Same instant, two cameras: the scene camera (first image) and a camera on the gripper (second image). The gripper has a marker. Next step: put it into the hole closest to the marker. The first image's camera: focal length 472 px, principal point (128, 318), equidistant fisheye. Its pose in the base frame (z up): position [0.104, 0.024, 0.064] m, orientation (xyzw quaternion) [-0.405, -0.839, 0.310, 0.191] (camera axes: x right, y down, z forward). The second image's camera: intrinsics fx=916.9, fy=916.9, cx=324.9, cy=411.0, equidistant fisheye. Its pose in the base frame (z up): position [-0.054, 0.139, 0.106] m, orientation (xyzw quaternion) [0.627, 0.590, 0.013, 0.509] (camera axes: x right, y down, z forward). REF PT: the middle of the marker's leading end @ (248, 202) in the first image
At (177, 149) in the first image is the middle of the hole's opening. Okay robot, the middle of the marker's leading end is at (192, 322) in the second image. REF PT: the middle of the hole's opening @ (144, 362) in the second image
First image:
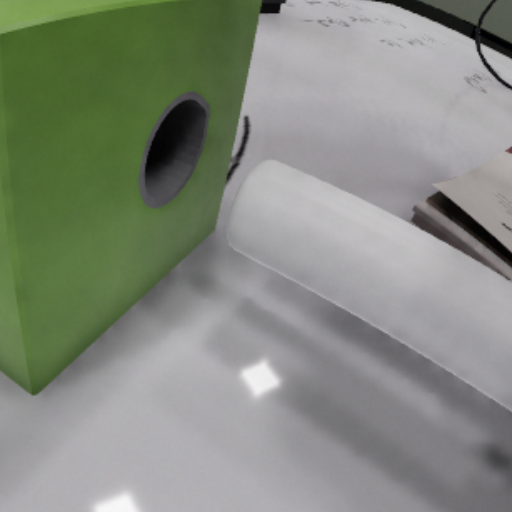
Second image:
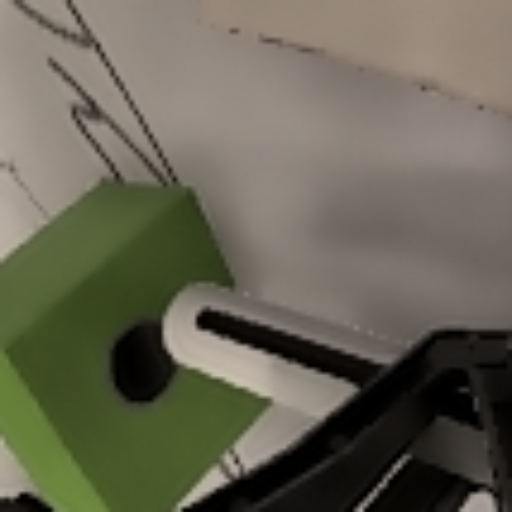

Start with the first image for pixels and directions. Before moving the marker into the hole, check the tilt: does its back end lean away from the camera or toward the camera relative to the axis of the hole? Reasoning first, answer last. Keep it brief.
If it were straight, the marker would be seen about 75° from end-on
It's seen about 70° from end-on
Its back end leans 75 - 70 = 5° toward the camera, so its leading end points away from the camera
Answer: toward
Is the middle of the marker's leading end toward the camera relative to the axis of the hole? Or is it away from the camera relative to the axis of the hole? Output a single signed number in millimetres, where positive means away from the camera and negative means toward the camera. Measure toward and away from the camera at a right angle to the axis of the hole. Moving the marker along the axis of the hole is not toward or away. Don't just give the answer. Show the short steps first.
The first image: leading end at (248, 202), hole at (177, 149)
The second image: leading end at (192, 322), hole at (144, 362)
Let g be the gap along the axis, d the offset away from the first image's camera, and s the offset downward in the first image
s ≈ 3.4 mm
In the first image it looks 14.5 mm out along the axis: 0.9 g + 0.43 d - 0.01 s = 14.5
In the second image it looks -10.3 mm across the axis (down is positive): -0.93 d - 0.37 s = -10.3
Solving: g = 11.5 mm, d = 9.7 mm
Answer: 9.7
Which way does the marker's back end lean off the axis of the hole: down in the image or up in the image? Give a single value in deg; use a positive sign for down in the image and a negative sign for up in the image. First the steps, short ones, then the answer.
Leading end at (248, 202)
30 mm back along its center line: (407, 283)
If it were straight, that would be at (406, 284)
The difference has a component of 1.5 px up in the image
At about 6.23 px/mm, that's 1.5 / 6.23 = 0.2 mm
Its back end leans asin(0.2 / 30) = 0° that way
Answer: 0
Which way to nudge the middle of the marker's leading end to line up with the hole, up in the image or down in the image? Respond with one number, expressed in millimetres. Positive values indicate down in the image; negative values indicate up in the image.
-3.4
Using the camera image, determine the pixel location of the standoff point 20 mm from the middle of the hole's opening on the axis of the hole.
(291, 199)
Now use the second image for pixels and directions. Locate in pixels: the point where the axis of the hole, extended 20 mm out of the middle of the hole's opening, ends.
(207, 380)
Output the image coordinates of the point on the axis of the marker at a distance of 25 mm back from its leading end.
(281, 353)
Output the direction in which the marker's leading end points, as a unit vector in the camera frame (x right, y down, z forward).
[-0.74, -0.29, 0.60]
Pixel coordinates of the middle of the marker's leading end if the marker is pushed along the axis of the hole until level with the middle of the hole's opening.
(156, 314)
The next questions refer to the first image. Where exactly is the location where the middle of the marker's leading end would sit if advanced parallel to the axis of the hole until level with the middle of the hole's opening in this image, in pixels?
(191, 176)
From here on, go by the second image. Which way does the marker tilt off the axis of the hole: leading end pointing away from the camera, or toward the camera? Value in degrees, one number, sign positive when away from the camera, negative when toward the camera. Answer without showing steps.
-1
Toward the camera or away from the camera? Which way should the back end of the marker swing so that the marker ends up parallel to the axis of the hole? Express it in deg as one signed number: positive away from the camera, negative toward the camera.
-1
